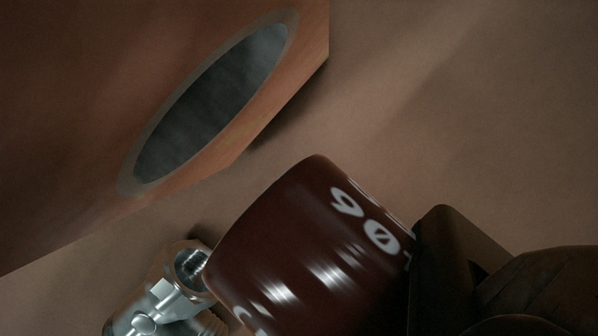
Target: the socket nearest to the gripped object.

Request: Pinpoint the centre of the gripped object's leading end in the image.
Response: [263, 214]
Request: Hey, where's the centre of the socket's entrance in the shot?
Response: [216, 108]
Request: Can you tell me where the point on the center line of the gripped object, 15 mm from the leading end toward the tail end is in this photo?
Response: [329, 276]
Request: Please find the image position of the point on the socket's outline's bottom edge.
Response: [141, 184]
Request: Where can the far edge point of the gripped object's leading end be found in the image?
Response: [274, 219]
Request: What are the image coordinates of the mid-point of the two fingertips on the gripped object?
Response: [413, 312]
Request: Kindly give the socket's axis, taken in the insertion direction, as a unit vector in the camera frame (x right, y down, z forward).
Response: [-0.73, -0.68, -0.03]
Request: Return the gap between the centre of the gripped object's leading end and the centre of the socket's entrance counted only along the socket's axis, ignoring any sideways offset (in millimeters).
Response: 16.0
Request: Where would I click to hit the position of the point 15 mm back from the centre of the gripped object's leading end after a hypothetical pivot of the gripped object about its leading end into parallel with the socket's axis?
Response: [327, 273]
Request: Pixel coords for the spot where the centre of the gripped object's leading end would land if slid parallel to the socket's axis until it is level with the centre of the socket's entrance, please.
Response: [194, 150]
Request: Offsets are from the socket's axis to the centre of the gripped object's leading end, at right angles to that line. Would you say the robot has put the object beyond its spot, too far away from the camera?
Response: Yes
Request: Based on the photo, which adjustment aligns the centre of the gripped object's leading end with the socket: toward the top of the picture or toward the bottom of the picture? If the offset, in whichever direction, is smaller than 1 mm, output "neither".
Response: Up
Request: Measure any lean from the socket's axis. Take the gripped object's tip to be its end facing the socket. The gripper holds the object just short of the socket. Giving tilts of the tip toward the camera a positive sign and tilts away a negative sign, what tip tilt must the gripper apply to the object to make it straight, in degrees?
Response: +12.7°
